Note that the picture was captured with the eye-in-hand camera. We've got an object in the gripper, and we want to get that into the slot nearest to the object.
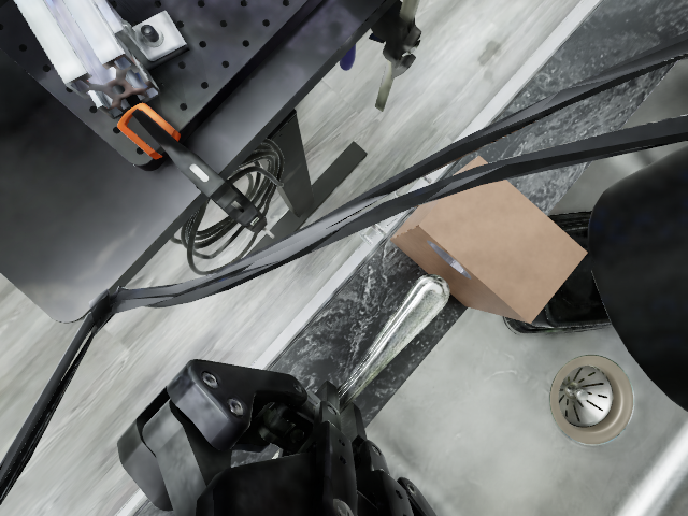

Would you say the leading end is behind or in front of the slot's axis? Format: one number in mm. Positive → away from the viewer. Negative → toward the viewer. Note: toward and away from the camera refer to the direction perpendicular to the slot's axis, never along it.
+9.0

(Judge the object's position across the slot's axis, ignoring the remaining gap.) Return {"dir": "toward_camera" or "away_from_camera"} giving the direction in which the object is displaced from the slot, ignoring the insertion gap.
{"dir": "away_from_camera"}
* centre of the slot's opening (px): (449, 259)

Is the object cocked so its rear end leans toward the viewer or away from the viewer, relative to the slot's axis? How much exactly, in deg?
away, 1°

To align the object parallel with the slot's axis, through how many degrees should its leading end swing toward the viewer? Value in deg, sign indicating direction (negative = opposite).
-1

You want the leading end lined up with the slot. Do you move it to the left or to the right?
left

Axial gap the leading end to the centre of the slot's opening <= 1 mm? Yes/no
no
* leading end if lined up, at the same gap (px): (439, 271)
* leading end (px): (443, 279)
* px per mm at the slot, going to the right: 1.8
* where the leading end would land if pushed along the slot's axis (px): (452, 268)
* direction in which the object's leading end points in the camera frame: [0.66, -0.75, 0.04]

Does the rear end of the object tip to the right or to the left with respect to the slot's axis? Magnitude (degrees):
0°
